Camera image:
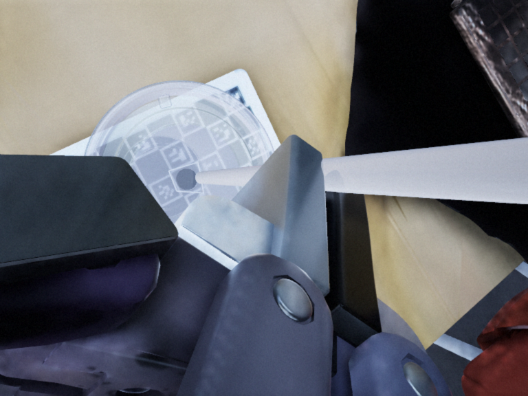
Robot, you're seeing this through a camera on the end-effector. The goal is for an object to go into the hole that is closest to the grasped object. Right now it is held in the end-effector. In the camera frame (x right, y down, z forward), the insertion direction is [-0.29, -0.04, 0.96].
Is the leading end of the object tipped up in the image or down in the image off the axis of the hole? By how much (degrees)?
0.3 degrees down

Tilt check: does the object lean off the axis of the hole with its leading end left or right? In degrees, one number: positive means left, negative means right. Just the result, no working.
-0.5

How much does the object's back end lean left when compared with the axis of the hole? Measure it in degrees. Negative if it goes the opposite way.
0.5

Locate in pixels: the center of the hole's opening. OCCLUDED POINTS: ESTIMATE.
[189, 178]

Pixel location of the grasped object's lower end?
[201, 177]

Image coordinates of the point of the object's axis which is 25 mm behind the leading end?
[210, 177]

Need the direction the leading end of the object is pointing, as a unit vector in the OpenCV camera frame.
[-0.28, -0.04, 0.96]

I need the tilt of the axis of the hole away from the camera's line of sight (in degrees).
7.7

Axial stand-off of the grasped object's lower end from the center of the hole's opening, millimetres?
Unclear when looking along the axis: roughly 9 to 35 mm. A side view would settle it.

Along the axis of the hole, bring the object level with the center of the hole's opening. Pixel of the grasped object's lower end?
[195, 177]
